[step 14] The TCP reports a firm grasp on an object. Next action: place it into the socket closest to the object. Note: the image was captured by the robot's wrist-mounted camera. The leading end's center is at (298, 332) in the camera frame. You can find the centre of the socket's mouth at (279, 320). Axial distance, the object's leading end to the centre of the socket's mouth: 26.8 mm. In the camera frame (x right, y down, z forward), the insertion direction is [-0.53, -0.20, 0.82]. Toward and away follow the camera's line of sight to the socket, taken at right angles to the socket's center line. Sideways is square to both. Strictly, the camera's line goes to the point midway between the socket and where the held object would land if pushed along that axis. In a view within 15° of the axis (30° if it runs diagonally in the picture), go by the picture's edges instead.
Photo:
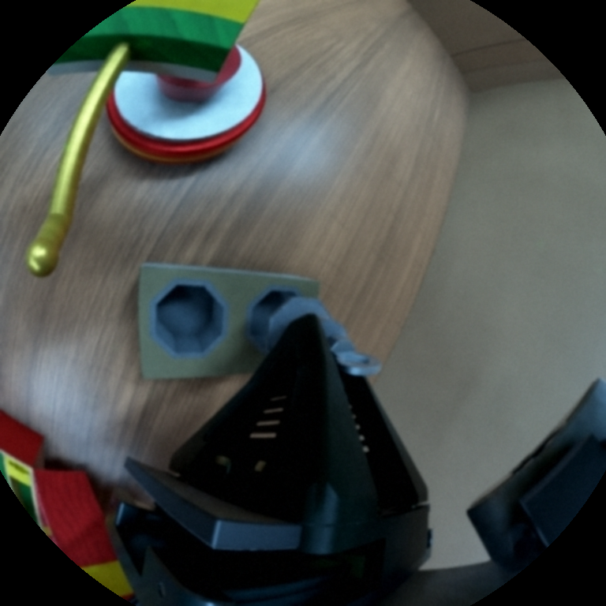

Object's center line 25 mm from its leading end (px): (325, 346)
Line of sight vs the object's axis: 32°
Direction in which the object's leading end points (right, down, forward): [-0.48, -0.14, 0.87]
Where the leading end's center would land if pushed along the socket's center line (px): (276, 319)

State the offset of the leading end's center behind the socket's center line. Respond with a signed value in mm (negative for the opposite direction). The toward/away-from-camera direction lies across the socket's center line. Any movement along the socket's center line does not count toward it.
-2

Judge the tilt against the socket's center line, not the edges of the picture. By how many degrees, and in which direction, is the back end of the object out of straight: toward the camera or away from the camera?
5°, toward the camera
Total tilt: 6°
